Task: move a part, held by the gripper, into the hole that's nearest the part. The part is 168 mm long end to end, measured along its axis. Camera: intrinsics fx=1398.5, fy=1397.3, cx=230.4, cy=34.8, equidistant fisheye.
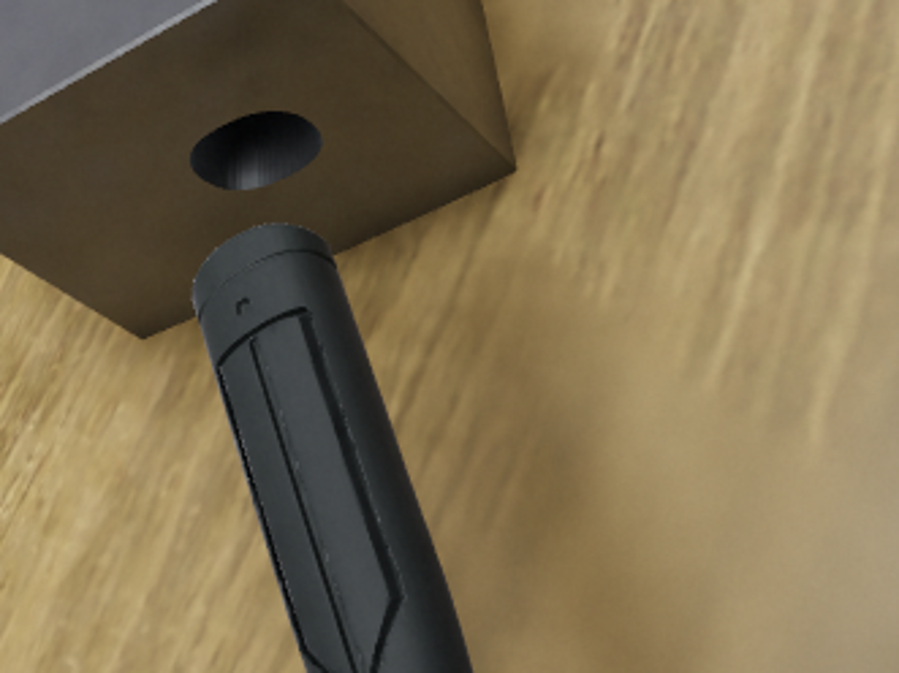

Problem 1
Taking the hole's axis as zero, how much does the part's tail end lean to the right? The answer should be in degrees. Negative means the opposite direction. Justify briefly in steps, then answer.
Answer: Leading end at (257, 261)
50 mm back along its center line: (368, 612)
If it were straight, that would be at (277, 643)
The difference has a component of 91.8 px to the right
At about 9.51 px/mm, that's 91.8 / 9.51 = 9.7 mm
Its tail end leans asin(9.7 / 50) = 11° that way, so its leading end points to the left
Answer: 11
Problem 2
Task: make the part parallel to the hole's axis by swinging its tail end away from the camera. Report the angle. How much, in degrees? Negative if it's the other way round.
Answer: 6
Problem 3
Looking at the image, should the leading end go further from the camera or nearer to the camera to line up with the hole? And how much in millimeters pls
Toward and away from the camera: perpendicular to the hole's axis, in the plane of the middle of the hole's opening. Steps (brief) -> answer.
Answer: Leading end at (257, 261), hole at (255, 152)
Gap along the axis ≈ 22.9 mm
Pushed straight in, it lands at (249, 121)
Its miss has a component of 30.9 px nearer to the camera
Scale that way ≈ 4.58 px/mm
Offset = 30.9 / 4.58 = 6.7 mm
Answer: further, 6.7 mm
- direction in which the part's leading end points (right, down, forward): [-0.22, -0.63, 0.74]
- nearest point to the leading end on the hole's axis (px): (263, 290)
